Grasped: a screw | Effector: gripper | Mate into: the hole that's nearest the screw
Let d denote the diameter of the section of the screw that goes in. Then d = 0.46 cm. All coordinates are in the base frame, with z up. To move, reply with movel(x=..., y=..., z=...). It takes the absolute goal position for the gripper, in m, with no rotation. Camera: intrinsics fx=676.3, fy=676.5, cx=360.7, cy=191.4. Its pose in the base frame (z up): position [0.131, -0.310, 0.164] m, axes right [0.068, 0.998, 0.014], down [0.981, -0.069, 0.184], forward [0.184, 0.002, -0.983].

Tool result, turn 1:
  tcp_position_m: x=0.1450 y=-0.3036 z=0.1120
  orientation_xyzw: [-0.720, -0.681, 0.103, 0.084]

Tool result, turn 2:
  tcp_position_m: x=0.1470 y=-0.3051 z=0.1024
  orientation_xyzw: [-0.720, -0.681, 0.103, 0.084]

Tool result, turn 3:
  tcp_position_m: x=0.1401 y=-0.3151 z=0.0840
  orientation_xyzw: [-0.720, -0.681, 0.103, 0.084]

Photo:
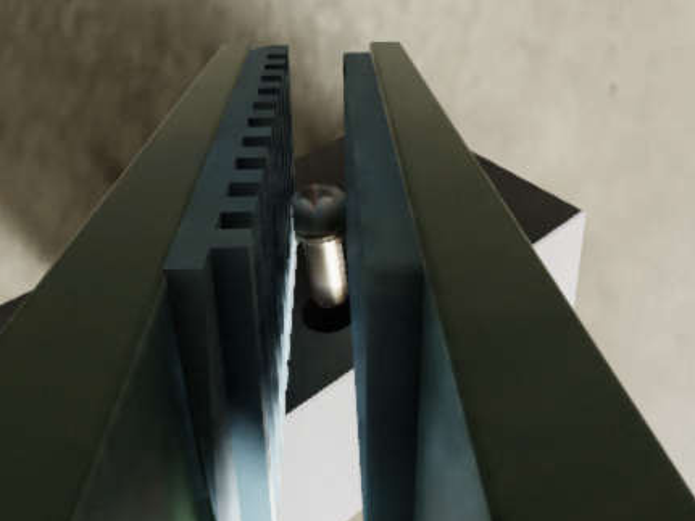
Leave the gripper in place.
movel(x=0.1401, y=-0.3151, z=0.0840)

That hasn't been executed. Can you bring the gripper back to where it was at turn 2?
movel(x=0.1470, y=-0.3051, z=0.1024)

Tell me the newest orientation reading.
[-0.720, -0.681, 0.103, 0.084]

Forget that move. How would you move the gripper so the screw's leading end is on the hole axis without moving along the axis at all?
movel(x=0.1410, y=-0.3154, z=0.0858)
